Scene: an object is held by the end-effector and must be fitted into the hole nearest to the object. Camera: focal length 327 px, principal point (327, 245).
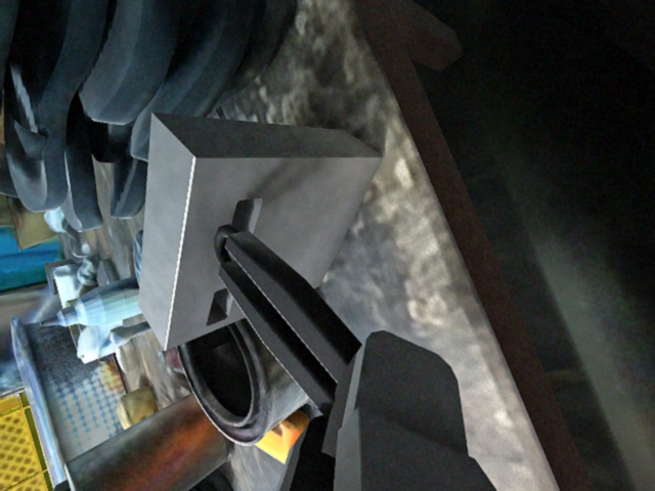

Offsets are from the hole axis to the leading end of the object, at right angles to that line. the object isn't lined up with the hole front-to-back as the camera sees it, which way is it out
forward, toward the camera

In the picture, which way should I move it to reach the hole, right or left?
right

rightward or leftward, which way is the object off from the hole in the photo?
leftward

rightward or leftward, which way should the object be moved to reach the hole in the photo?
rightward
